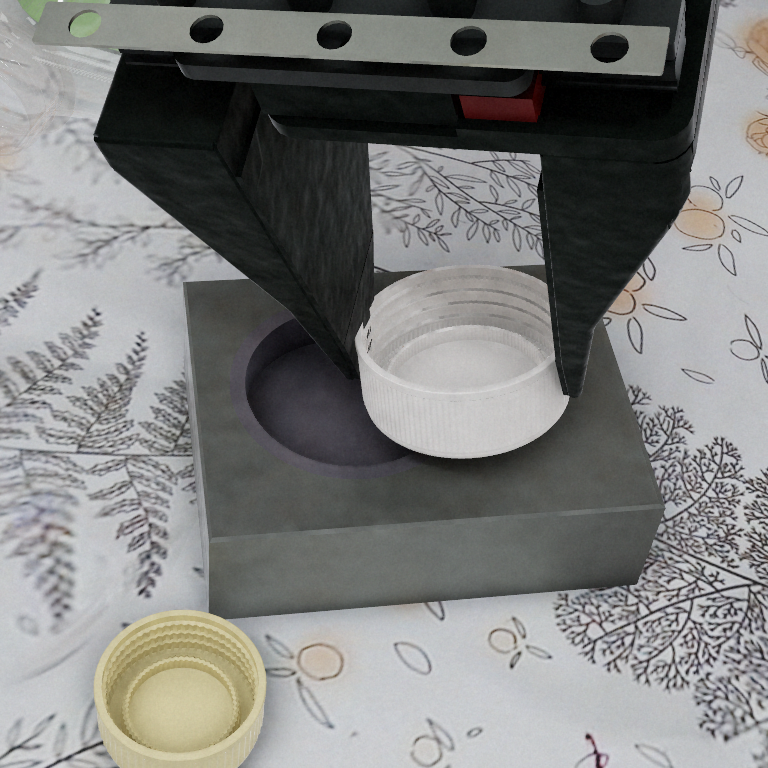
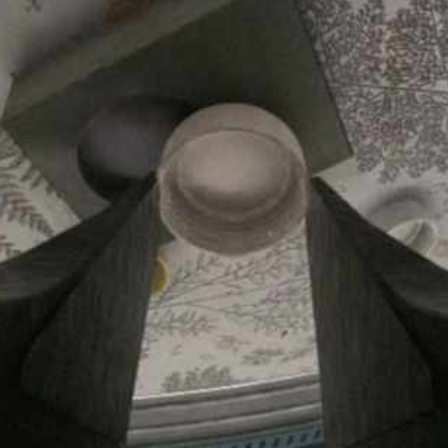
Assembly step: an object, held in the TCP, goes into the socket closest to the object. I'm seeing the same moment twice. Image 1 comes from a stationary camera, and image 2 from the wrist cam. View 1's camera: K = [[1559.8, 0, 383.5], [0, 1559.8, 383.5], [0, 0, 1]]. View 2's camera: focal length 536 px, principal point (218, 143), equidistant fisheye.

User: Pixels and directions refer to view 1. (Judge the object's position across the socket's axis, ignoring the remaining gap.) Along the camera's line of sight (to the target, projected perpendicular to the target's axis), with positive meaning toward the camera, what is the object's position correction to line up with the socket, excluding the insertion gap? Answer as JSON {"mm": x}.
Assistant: {"mm": -4.4}

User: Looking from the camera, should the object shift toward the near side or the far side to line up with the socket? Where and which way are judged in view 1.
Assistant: Far side

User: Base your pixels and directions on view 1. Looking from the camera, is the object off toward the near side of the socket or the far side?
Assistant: Near side

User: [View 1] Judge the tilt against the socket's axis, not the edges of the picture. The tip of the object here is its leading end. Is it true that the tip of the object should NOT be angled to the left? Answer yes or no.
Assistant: no

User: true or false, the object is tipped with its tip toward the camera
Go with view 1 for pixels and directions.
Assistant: true

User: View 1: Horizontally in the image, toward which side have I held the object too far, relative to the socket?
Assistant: The right.

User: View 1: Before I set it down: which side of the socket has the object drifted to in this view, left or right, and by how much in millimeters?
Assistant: Right, 23.1 millimeters

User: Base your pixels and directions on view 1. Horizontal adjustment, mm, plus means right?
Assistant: -23.1 mm
